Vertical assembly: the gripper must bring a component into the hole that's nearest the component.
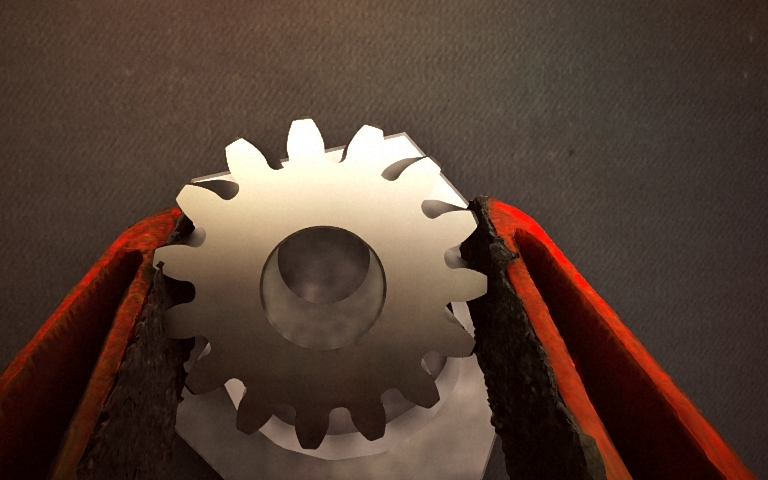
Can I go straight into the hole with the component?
No. Swing the component's rear end 3.0° toward the top of the picture, pivoting on its leading end. Shift the component 2.9 mm to the right and 14.2 mm toward the bottom of the picture. Then guide it straight in.
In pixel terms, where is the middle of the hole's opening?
[341, 336]
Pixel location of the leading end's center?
[324, 258]
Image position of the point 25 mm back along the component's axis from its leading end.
[323, 288]
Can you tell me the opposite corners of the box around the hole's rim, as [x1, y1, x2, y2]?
[214, 210, 466, 458]
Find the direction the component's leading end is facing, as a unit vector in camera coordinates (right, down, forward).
[-0.09, -0.12, 0.99]
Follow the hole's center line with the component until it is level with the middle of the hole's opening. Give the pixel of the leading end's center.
[324, 255]
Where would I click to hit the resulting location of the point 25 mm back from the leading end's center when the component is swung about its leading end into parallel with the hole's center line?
[321, 277]
